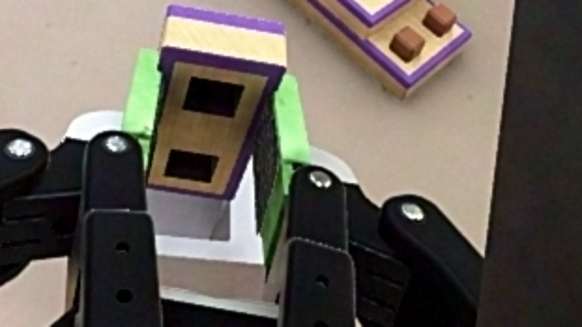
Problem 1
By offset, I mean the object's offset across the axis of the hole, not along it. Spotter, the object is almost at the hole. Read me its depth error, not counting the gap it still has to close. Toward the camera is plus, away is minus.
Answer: +8.5 mm

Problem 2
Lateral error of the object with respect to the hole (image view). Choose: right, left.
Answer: Left

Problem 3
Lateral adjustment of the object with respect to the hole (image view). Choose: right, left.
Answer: Right

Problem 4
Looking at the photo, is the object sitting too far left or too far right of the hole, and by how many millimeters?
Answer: Too far left, 3.1 mm

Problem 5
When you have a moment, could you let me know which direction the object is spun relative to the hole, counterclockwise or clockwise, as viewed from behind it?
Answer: Clockwise

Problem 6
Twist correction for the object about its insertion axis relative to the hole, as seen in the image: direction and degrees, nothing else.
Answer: counterclockwise 3°

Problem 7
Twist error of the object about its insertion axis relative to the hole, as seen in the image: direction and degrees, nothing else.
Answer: clockwise 3°
